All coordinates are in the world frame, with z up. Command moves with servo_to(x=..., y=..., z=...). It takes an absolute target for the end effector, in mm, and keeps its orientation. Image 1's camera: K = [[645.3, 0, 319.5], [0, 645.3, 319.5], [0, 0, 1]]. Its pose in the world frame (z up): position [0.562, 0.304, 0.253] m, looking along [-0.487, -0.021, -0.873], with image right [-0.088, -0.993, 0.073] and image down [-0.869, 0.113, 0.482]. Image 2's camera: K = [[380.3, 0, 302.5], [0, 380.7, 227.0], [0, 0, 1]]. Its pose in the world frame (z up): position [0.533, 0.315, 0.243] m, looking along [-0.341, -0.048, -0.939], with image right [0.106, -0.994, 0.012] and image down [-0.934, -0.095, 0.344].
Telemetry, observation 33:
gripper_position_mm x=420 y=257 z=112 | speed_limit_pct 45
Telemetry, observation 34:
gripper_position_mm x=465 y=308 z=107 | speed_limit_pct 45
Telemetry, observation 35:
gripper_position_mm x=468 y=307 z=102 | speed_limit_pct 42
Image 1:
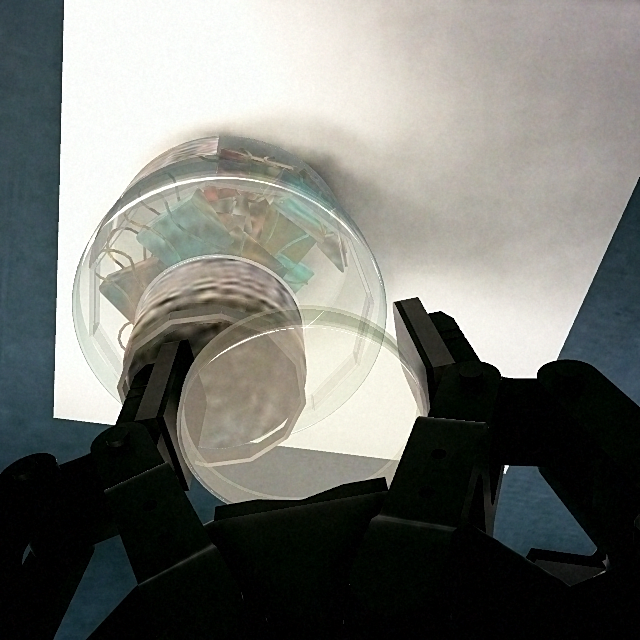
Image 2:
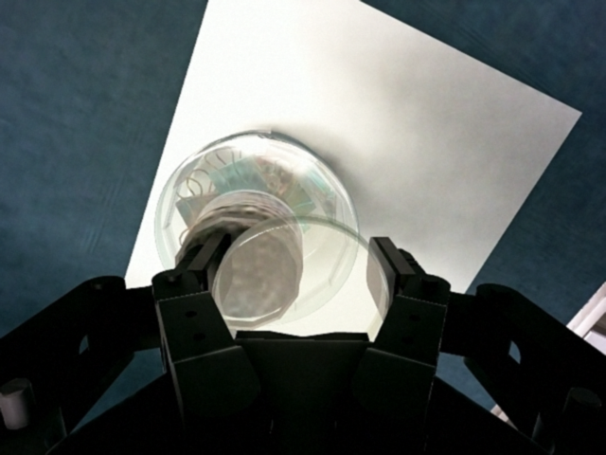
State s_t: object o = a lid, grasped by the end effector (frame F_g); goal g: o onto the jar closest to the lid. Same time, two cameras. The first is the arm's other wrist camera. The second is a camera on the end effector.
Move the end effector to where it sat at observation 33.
servo_to(x=420, y=257, z=112)

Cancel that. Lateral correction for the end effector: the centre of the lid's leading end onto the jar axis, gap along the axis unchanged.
servo_to(x=460, y=332, z=102)

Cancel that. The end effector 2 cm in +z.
servo_to(x=468, y=307, z=122)

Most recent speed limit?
42%
